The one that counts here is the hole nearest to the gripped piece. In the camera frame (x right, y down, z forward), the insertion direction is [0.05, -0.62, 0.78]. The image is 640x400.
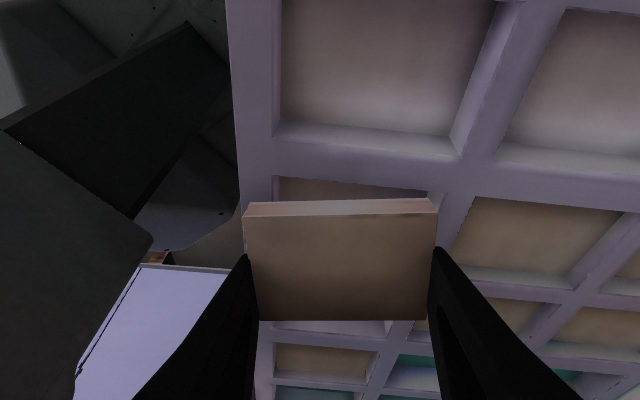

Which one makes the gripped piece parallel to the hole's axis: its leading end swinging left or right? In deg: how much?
Right, 1.2 deg
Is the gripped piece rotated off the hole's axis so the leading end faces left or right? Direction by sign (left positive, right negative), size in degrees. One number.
1.2
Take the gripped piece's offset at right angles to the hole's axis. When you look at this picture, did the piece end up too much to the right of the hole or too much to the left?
left
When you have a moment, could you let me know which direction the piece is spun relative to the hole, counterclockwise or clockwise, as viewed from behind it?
Counterclockwise
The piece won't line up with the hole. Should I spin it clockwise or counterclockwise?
Spin it 8.6° clockwise.
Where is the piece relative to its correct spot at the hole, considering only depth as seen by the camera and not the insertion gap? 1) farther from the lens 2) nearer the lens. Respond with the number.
2
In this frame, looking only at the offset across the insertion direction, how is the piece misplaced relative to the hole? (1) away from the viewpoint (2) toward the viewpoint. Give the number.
2
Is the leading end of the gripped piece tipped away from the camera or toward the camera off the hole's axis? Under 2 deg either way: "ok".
Away
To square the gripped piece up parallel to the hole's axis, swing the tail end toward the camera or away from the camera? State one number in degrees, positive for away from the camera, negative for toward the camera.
13.0
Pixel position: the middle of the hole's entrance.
(350, 230)
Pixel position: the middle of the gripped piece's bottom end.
(339, 253)
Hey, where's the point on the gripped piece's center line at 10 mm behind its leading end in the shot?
(339, 273)
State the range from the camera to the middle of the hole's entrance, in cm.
12.0 cm
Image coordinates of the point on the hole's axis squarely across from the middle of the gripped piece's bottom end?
(351, 263)
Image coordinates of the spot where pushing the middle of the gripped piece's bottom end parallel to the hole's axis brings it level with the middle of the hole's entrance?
(339, 220)
